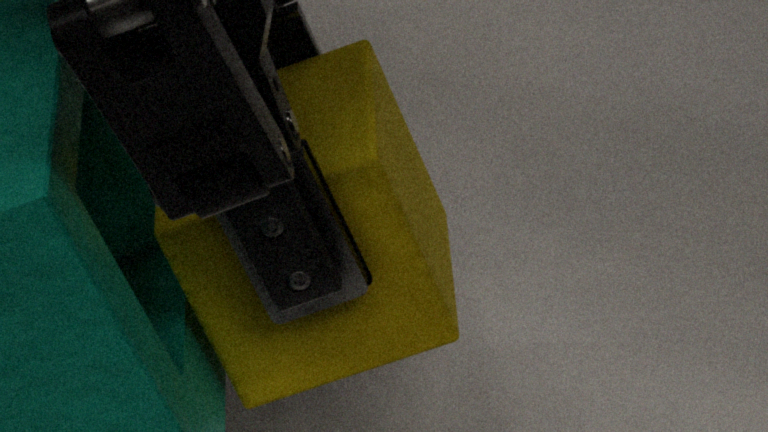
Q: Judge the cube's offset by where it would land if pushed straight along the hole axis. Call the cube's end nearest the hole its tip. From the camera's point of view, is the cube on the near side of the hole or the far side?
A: The far side.

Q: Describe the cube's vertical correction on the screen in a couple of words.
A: Move it up
